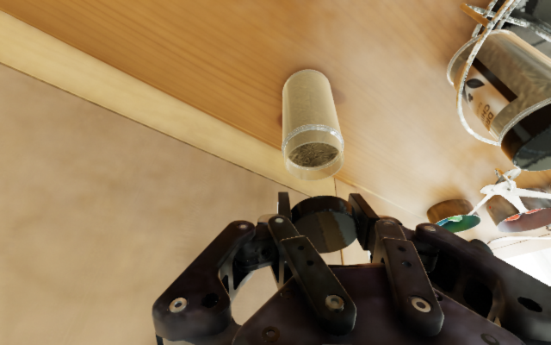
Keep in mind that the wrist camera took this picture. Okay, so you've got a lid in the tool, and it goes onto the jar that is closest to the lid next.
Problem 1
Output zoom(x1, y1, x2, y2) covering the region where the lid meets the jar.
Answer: zoom(220, 100, 400, 280)
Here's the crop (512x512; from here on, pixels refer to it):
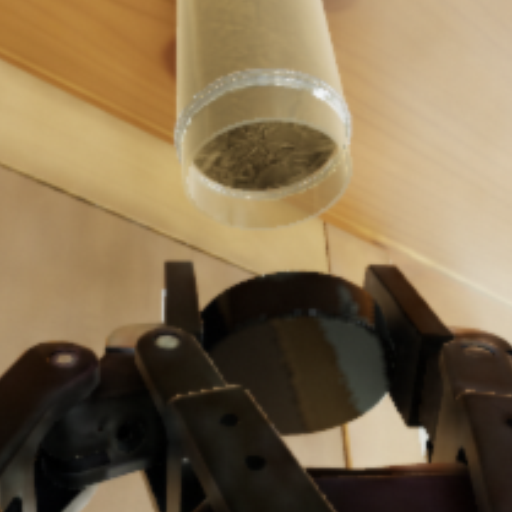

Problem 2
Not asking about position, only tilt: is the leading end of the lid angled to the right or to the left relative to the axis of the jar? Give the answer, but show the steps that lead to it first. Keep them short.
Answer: Leading end at [286, 337]
10 mm back along its center line: [292, 372]
If it were straight, that would be at [290, 377]
The difference has a component of 2.1 px to the right
At about 4.52 px/mm, that's 2.1 / 4.52 = 0.5 mm
Its tail end leans asin(0.5 / 10) = 3° that way, so its leading end points to the left
Answer: left

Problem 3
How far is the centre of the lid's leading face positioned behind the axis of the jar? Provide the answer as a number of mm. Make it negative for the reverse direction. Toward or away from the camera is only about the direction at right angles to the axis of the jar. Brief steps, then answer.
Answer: Leading end at [286, 337], jar at [266, 179]
Gap along the axis ≈ 30.2 mm
Pushed straight on, it lands at [275, 235]
Its miss has a component of 56.8 px away from the viewer
Scale that way ≈ 2.51 px/mm
Offset = 56.8 / 2.51 = 22.6 mm
Answer: 22.6

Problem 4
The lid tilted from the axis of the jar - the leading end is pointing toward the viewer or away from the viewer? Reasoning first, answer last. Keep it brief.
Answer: If it were straight, the lid would be seen about 62° from end-on
It's seen about 51° from end-on
Its tail end leans 62 - 51 = 11° toward the viewer, so its leading end points away from the viewer
Answer: away
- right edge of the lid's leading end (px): [384, 326]
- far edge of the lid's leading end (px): [293, 393]
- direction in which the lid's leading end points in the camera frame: [0.01, -0.64, 0.77]
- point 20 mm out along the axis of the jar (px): [273, 246]
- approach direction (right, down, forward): [0.03, -0.77, 0.64]
